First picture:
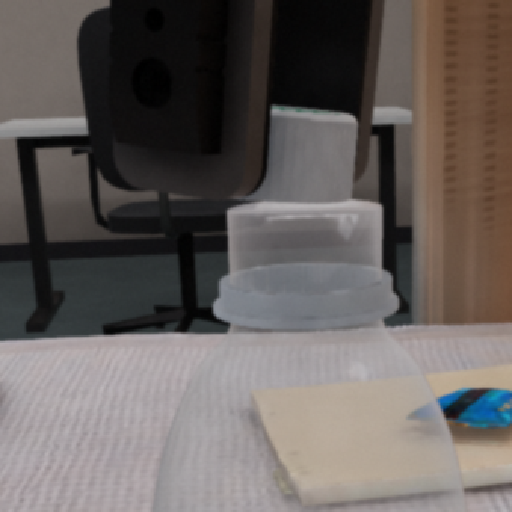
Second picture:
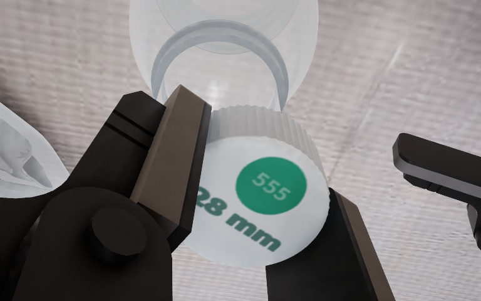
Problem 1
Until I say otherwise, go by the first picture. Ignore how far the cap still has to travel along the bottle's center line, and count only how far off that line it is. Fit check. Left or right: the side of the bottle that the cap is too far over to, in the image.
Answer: Left

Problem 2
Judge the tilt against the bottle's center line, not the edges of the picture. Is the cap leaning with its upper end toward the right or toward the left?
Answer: Its upper end is leaning toward the right.

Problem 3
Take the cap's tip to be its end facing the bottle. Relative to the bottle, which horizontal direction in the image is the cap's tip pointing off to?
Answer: Left

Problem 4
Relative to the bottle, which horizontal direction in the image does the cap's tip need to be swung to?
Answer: Right

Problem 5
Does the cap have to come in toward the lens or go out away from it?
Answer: out

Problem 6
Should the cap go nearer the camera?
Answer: No

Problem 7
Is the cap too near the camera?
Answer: Yes
